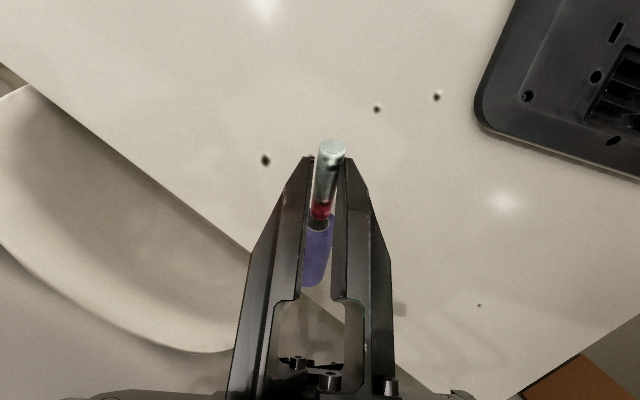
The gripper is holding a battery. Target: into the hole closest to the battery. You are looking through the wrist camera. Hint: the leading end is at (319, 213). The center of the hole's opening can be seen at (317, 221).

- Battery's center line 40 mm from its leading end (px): (331, 155)
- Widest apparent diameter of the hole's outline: 23 px
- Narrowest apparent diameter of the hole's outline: 17 px
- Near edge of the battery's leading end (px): (318, 221)
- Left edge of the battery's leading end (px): (310, 211)
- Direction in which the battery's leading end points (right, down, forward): [-0.11, 0.60, 0.79]
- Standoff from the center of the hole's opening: 4.7 mm
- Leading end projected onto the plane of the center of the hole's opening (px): (318, 219)
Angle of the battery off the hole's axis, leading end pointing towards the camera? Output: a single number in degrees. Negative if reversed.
-11
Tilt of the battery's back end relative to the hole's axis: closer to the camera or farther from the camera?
Closer
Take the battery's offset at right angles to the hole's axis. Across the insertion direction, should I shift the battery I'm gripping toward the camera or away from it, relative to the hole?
I should shift it toward the camera.
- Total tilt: 11 deg
